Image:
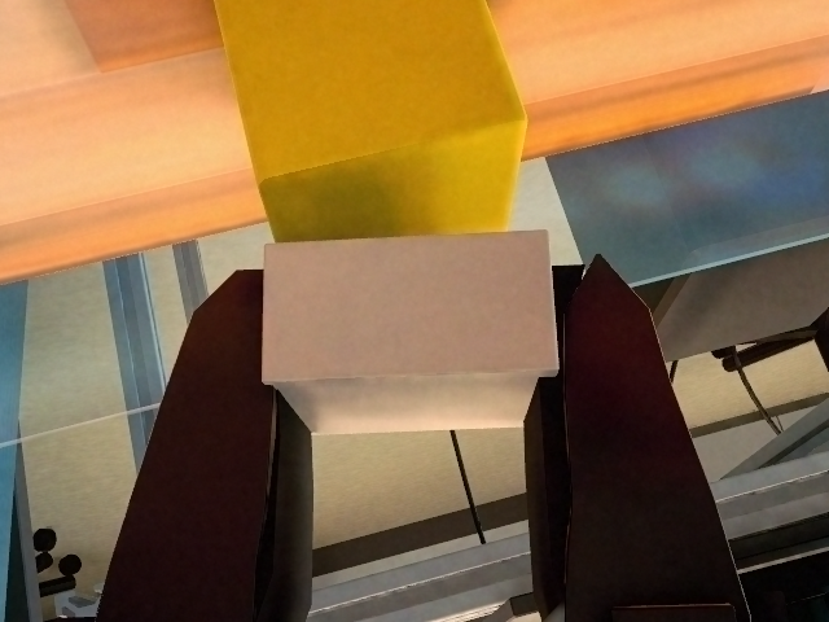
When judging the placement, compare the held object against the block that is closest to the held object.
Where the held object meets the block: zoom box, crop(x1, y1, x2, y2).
crop(110, 20, 610, 520)
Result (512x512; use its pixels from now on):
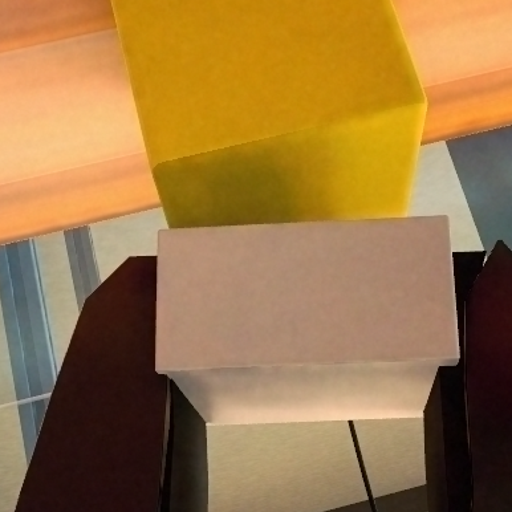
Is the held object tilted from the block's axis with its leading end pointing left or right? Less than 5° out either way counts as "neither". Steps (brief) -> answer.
Leading end at [311, 269]
10 mm back along its center line: [314, 356]
If it were straight, that would be at [335, 351]
The difference has a component of 21.6 px left
At about 9.22 px/mm, that's 21.6 / 9.22 = 2.3 mm
Its rear end leans asin(2.3 / 10) = 13° that way, so its leading end points right
Answer: right
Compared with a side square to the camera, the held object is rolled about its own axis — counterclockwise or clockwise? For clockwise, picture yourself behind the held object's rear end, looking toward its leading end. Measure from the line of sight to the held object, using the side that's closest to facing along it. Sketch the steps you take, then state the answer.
Across its leading end, its midline runs from [183, 275] to [440, 263]
Square to the camera, that would run from [182, 273] to [440, 265]
So it's rolled about 3° counterclockwise
Answer: counterclockwise
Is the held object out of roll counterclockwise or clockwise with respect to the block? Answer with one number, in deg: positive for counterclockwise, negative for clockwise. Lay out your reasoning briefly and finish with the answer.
Across its leading end, its midline runs from [183, 275] to [440, 263]
Matched to the block, that would run from [182, 272] to [440, 266]
So it's rolled about 4° counterclockwise
Answer: 4
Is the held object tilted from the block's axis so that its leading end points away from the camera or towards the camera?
towards
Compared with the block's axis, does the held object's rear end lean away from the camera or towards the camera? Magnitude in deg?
away, 3°
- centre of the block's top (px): [295, 202]
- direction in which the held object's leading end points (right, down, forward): [-0.03, -0.95, 0.30]
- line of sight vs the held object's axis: 71°
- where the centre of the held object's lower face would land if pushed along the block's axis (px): [292, 202]
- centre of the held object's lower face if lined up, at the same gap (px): [314, 268]
